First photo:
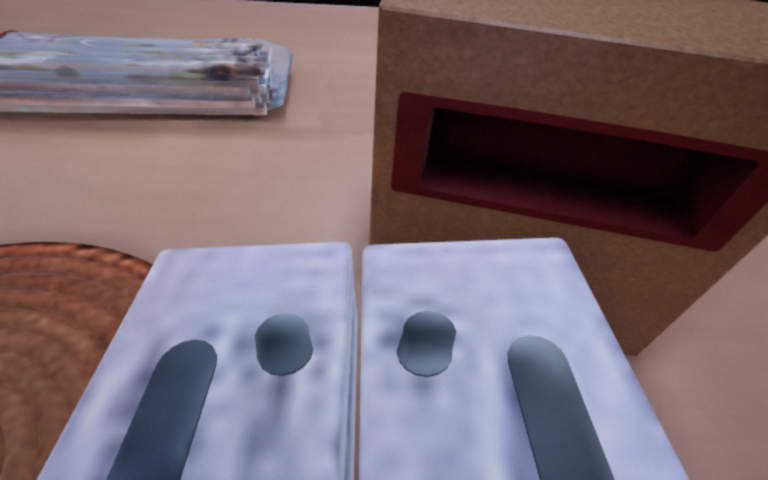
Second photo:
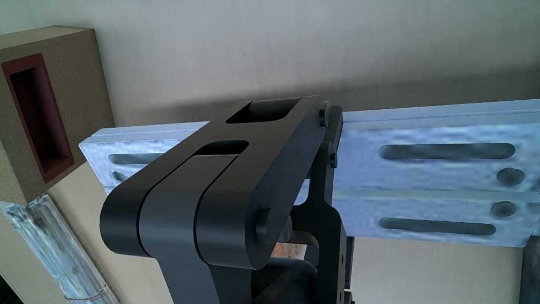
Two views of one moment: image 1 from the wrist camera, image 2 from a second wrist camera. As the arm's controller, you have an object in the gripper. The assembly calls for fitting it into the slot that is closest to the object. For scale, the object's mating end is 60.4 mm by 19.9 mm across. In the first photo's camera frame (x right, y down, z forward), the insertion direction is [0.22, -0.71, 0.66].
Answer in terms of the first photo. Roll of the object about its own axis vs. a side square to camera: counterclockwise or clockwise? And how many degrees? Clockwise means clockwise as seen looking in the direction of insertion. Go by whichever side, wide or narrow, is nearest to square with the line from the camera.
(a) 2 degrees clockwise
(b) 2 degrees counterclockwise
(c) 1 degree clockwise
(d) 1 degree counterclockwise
b
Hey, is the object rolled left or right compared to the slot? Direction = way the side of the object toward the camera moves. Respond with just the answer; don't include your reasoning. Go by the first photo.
Left
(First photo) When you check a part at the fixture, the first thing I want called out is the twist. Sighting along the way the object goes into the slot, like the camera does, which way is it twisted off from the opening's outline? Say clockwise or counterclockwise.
counterclockwise
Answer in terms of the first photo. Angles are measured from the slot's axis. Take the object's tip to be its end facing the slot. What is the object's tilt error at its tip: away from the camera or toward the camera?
The tip is off by 4° away from the camera.
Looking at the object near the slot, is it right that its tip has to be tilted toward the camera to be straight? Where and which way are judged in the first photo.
Yes
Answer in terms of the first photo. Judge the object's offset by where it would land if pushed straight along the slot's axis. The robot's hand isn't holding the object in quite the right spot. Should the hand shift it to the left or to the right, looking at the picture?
It should shift it to the right.
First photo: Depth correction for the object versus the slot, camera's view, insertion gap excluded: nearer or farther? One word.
farther
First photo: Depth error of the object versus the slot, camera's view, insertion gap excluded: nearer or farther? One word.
nearer
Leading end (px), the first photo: (367, 282)
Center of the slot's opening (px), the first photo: (568, 176)
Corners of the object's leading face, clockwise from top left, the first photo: (162, 242), (564, 233), (534, 315), (202, 323)
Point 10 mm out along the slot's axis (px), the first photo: (571, 207)
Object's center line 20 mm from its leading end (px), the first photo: (366, 397)
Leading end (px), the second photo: (111, 176)
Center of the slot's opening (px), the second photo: (43, 121)
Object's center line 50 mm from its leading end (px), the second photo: (176, 176)
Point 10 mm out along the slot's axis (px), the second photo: (57, 123)
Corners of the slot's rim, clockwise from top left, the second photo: (8, 75), (41, 64), (70, 156), (44, 174)
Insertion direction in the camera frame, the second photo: [-0.98, -0.14, 0.15]
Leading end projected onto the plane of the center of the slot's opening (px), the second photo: (60, 168)
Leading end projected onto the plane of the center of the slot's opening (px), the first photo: (408, 153)
